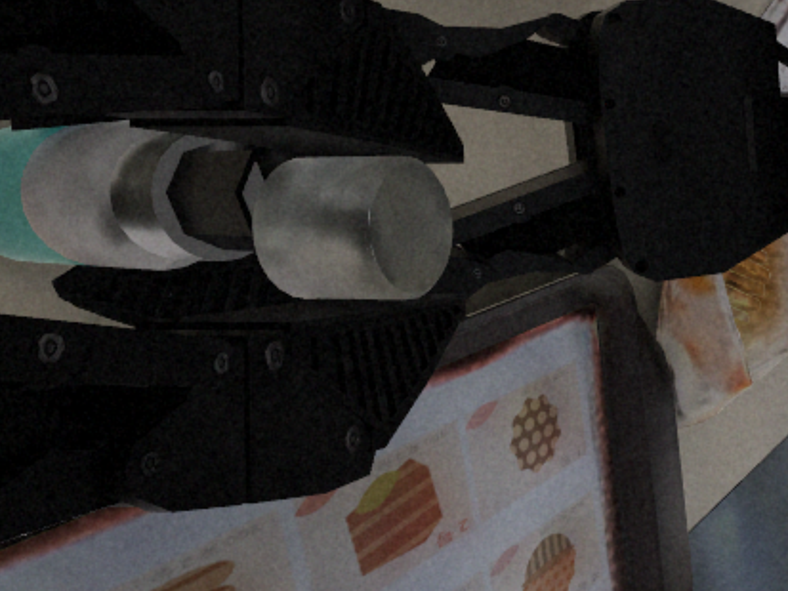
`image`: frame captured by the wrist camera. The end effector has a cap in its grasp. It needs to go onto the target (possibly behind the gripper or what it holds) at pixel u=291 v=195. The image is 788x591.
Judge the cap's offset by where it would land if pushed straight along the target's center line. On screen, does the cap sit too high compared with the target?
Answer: No
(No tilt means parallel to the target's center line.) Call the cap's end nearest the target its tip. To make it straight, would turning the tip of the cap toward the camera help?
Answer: No
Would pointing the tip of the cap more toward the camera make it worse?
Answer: Yes
